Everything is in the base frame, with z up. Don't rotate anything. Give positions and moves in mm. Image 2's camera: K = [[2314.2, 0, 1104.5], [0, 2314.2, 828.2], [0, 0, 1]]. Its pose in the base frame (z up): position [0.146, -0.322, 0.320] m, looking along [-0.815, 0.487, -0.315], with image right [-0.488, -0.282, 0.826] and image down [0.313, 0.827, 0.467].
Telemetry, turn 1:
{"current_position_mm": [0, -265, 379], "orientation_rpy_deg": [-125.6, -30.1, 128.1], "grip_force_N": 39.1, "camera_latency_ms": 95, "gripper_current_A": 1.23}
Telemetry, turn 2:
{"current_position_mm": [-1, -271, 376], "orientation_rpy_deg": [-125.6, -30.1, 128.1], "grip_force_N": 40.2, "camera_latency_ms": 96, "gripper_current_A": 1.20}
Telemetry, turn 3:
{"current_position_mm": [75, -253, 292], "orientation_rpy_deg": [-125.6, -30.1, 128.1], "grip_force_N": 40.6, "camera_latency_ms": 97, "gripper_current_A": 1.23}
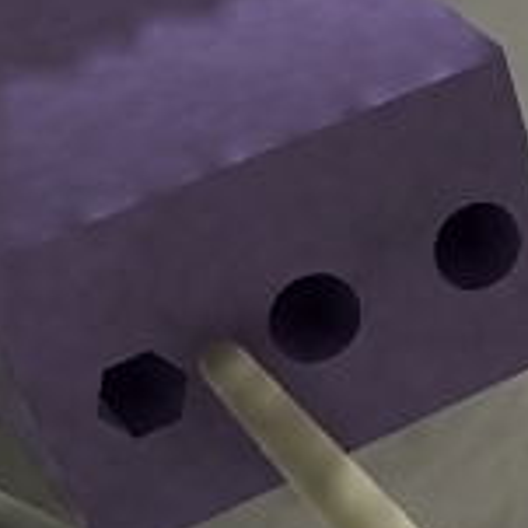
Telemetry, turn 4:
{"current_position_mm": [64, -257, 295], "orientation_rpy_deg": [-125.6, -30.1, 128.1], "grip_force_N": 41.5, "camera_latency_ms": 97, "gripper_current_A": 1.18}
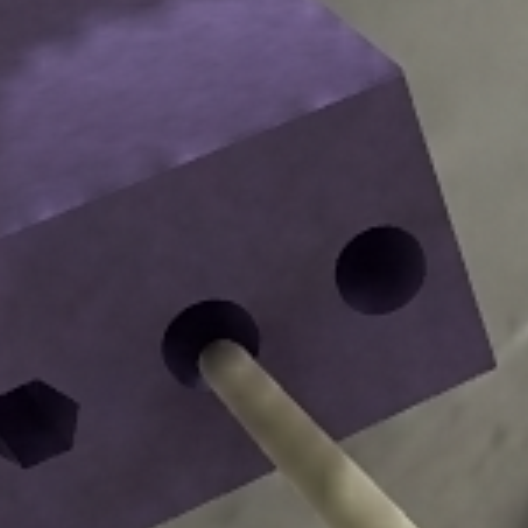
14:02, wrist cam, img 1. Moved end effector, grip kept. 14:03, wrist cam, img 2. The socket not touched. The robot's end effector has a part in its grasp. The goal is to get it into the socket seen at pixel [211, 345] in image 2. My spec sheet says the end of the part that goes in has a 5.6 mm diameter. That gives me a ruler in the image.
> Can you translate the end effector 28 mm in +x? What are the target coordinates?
[92, -257, 295]

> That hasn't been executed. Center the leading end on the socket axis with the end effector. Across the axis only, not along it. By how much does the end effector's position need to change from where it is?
[1, -2, 0]

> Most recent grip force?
41.5 N
